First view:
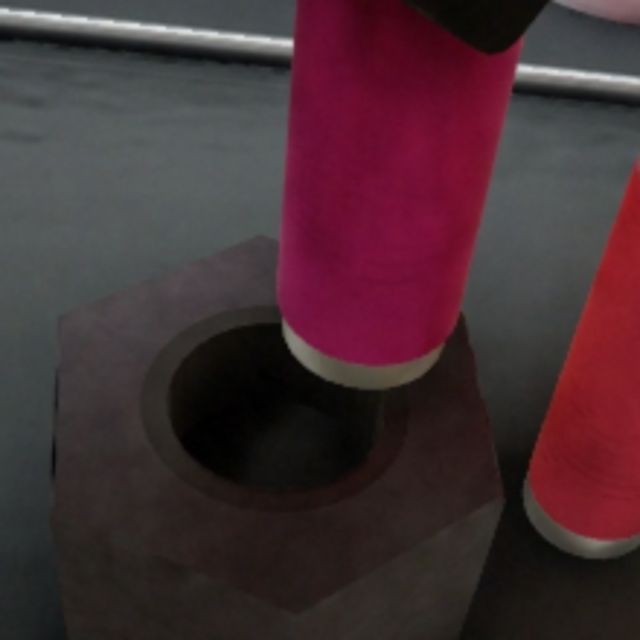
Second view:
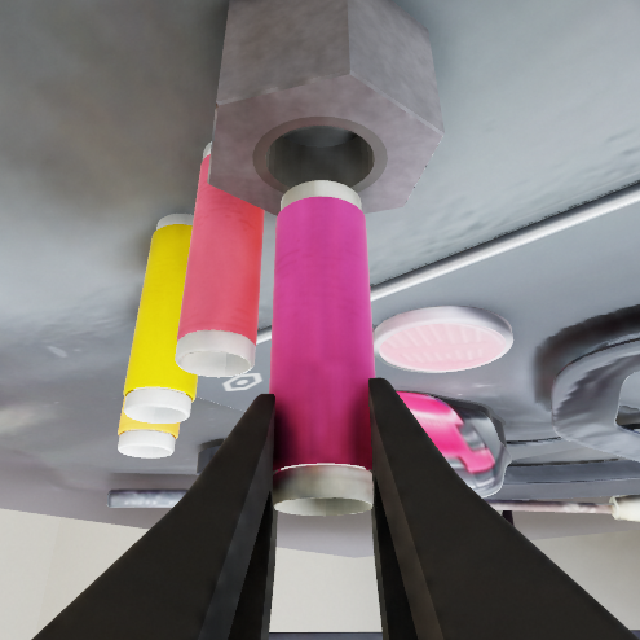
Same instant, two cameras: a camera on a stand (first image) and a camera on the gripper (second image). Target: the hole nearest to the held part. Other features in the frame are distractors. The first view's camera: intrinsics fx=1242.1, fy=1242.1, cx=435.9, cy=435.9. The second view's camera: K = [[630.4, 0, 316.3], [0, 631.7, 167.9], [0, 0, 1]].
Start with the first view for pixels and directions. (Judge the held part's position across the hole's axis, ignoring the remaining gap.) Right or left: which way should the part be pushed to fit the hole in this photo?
It should be pushed to the left.

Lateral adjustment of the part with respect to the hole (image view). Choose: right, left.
Left

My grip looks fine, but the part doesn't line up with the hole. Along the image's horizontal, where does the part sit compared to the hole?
To the right of it.

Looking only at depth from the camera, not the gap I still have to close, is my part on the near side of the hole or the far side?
It's on the far side.
